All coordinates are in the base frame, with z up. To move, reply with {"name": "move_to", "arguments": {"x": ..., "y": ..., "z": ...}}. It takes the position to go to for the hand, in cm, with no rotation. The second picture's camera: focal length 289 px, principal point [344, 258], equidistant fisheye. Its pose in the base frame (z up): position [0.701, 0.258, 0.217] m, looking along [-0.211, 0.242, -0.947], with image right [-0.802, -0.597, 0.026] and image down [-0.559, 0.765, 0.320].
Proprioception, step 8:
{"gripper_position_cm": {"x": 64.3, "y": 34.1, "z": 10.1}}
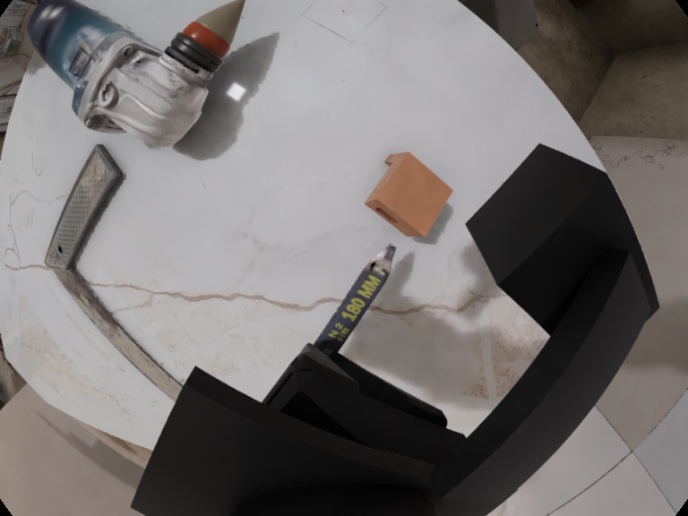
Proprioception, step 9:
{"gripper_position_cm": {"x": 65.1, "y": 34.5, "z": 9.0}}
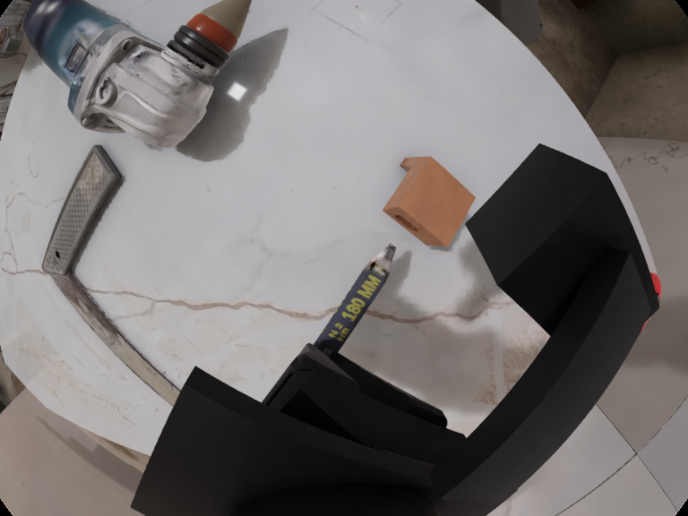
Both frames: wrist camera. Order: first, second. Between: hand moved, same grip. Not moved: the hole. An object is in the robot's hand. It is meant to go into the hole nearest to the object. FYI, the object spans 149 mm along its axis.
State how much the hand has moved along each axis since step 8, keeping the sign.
{"x": 0.8, "y": 0.4, "z": -1.1}
